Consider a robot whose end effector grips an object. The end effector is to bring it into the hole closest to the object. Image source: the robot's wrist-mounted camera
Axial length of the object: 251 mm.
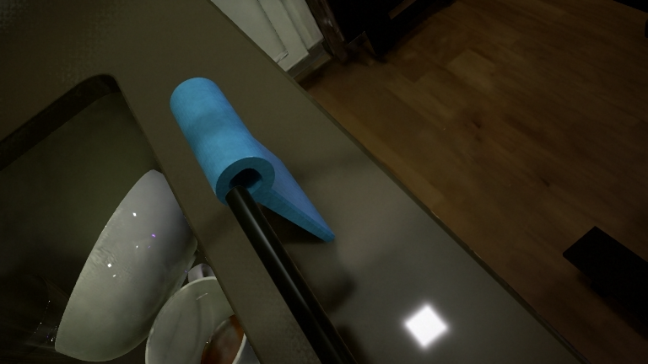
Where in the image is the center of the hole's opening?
(246, 183)

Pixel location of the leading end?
(235, 193)

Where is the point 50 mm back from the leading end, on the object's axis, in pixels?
(306, 309)

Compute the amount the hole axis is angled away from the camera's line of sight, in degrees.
43°

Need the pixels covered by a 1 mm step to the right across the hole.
2.8

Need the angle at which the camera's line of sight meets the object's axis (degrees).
50°

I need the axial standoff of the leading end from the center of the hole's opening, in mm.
8.7 mm

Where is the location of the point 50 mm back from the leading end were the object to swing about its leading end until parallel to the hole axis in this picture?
(298, 303)

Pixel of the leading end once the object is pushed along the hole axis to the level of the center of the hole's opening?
(226, 178)

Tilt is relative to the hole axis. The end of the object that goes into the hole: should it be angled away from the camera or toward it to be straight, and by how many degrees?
Away from the camera, 6°

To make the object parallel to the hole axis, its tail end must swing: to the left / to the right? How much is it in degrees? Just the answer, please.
left, 1°

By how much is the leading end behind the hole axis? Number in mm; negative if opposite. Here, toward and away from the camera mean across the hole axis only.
-6.6

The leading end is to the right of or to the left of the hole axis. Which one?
left

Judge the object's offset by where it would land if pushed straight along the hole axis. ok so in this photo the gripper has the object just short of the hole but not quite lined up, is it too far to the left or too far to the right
too far to the left
